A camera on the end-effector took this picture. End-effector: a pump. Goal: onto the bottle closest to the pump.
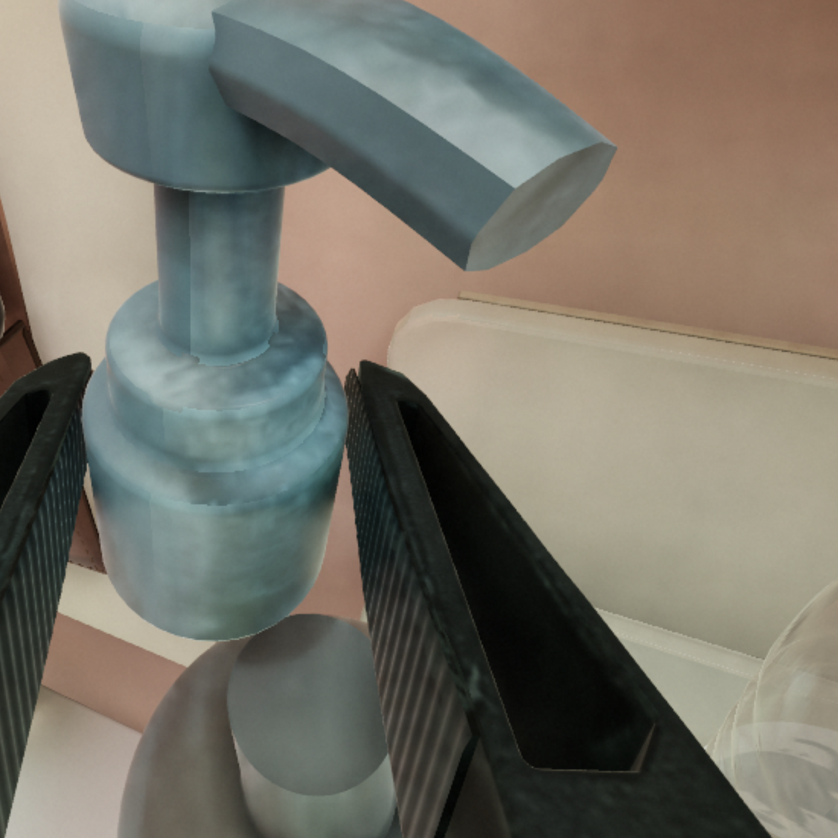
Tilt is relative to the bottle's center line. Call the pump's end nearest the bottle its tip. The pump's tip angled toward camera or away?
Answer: away
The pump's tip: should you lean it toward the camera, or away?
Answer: toward
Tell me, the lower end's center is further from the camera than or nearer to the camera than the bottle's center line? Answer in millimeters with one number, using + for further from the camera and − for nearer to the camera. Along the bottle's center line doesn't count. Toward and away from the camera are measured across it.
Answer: +11.4
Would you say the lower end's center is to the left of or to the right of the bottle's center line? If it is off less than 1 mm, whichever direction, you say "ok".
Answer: Left
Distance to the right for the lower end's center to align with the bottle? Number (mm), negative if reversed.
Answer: +10.3
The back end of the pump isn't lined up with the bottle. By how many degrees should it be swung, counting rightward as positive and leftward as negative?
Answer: -6.9°
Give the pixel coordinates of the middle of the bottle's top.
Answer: (311, 695)
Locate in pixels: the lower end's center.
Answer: (213, 531)
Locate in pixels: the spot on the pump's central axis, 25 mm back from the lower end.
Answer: (215, 400)
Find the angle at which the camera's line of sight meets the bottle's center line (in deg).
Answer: 24.3
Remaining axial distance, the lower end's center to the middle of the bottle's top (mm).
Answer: 23.5 mm
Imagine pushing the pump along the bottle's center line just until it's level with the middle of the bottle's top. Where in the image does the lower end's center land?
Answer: (231, 626)
